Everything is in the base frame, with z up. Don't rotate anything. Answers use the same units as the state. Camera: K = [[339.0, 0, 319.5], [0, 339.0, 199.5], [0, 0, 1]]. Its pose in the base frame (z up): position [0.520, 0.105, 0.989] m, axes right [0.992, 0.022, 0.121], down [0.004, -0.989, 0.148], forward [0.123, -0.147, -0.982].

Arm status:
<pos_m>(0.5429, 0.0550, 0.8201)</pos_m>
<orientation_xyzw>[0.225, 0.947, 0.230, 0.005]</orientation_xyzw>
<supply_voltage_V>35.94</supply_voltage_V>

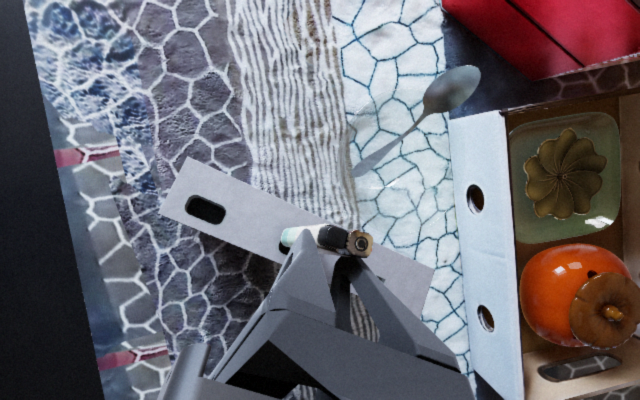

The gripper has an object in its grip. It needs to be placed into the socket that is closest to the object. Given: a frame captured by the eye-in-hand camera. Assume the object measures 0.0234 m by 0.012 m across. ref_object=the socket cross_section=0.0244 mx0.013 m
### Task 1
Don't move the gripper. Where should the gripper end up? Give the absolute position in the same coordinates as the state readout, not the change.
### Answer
(0.5429, 0.0550, 0.8201)
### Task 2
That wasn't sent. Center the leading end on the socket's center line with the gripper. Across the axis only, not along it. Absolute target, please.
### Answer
(0.5425, 0.0496, 0.8216)
